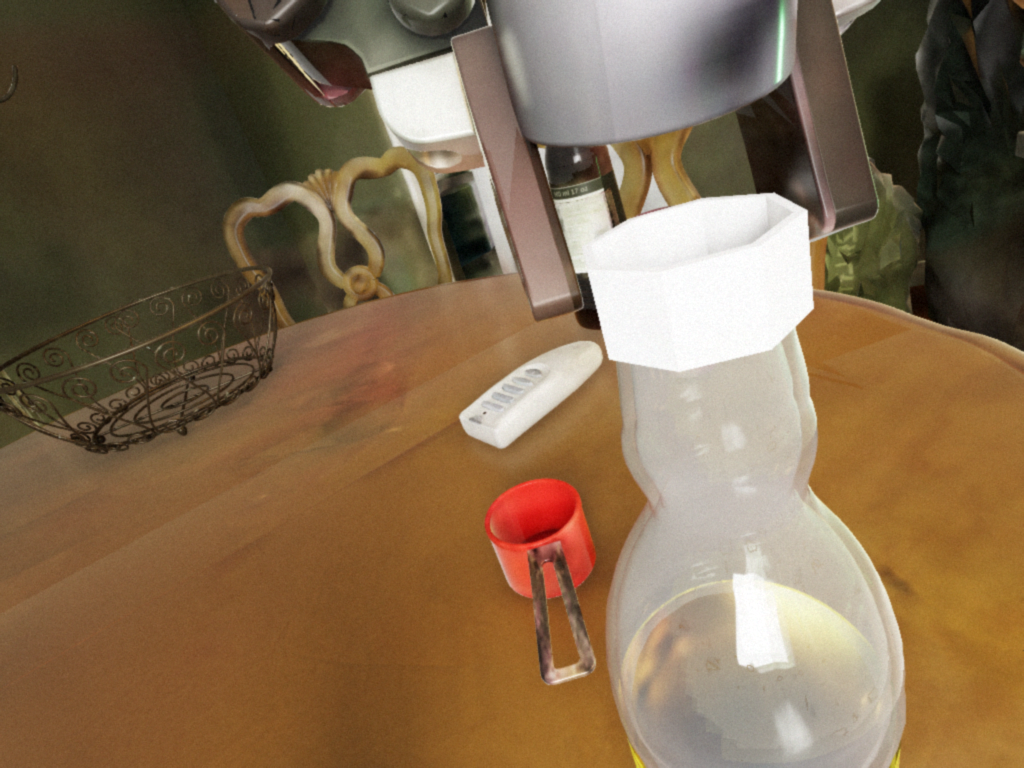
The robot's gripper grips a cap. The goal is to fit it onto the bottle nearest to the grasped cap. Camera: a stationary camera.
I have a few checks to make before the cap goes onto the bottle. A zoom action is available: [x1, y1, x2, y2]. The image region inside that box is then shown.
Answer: [460, 0, 870, 410]
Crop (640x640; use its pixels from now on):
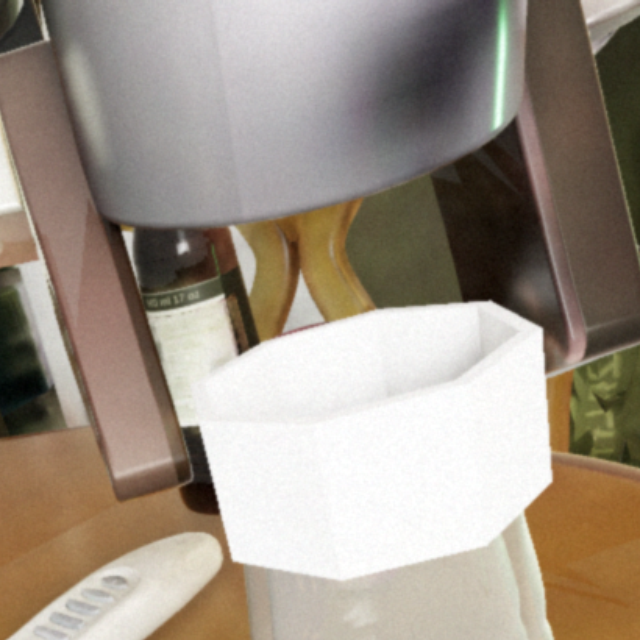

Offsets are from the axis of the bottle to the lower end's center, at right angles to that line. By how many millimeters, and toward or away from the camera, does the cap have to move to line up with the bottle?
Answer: 3.1 mm toward the camera.

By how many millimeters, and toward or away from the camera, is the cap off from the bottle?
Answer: 3.1 mm away from the camera.

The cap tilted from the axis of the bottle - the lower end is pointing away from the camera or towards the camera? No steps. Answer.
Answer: away

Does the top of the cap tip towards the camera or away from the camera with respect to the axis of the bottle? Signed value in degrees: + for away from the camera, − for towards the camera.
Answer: -9

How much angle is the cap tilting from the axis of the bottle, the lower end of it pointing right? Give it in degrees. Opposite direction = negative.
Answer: -3

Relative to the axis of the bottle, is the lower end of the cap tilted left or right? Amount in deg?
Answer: 3° left

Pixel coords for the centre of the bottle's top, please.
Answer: (350, 358)

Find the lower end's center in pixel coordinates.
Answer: (293, 152)

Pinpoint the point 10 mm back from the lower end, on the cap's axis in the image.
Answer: (278, 16)

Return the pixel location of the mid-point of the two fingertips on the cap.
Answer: (348, 433)

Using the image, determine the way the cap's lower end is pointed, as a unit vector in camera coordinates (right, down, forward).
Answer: [0.25, 0.77, 0.58]

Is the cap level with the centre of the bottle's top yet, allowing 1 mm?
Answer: no

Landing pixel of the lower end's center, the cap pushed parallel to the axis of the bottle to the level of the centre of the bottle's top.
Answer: (328, 353)

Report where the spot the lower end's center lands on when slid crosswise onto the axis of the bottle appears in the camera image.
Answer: (316, 149)
